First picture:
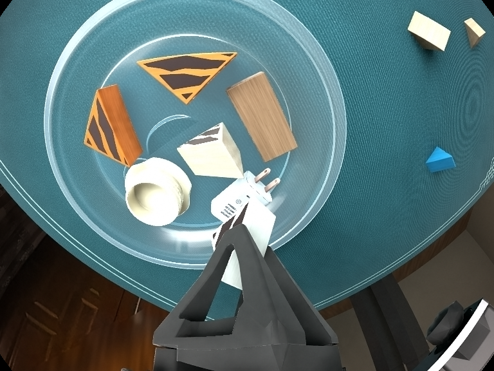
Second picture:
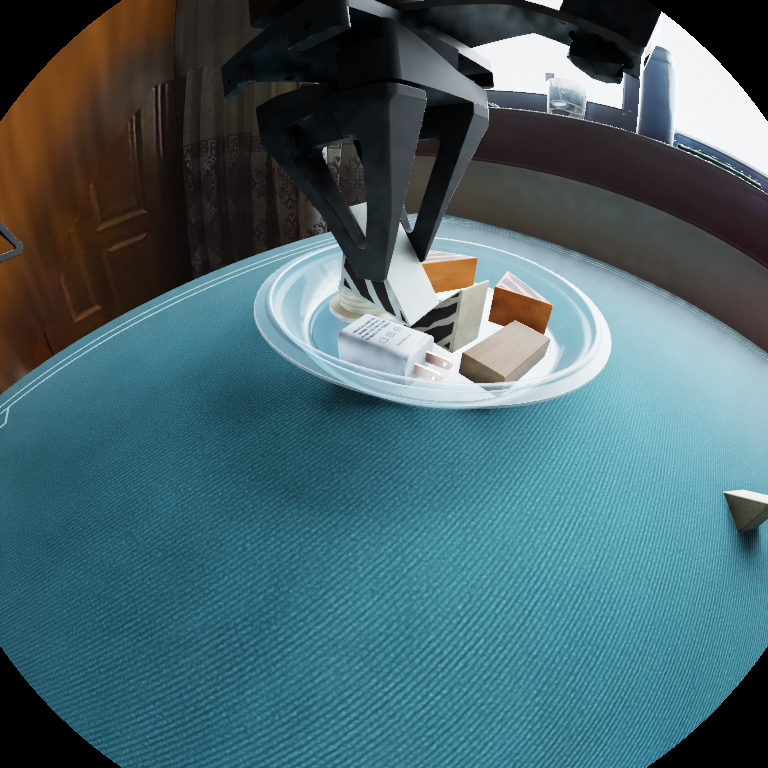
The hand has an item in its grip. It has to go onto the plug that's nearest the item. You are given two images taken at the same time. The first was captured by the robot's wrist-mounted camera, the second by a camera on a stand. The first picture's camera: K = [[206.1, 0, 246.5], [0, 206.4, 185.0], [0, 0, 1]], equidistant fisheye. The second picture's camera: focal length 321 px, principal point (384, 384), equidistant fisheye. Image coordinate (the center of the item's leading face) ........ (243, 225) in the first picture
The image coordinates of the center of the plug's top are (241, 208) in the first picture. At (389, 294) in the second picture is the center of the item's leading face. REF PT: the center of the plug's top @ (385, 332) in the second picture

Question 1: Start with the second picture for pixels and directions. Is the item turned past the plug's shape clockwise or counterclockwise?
clockwise
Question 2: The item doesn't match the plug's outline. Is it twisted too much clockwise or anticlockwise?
clockwise
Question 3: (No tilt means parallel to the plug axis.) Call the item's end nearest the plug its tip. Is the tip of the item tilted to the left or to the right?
The tip is tilted to the left.
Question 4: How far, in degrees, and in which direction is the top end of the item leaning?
9° to the right
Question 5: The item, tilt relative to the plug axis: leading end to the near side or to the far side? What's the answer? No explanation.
far side
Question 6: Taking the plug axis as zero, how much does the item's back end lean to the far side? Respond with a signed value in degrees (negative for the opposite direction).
-10
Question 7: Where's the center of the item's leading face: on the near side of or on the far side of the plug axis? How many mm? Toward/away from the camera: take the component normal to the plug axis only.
0.4 mm to the far side
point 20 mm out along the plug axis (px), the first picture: (243, 225)
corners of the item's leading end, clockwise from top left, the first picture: (209, 234), (253, 194), (275, 216), (235, 251)
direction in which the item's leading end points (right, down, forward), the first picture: [-0.29, -0.43, 0.86]
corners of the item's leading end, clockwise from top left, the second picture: (339, 287), (374, 268), (439, 303), (409, 328)
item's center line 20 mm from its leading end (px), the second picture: (397, 259)
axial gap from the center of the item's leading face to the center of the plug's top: 21.4 mm
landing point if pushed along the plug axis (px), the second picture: (389, 332)
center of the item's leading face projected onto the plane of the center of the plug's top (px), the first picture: (241, 206)
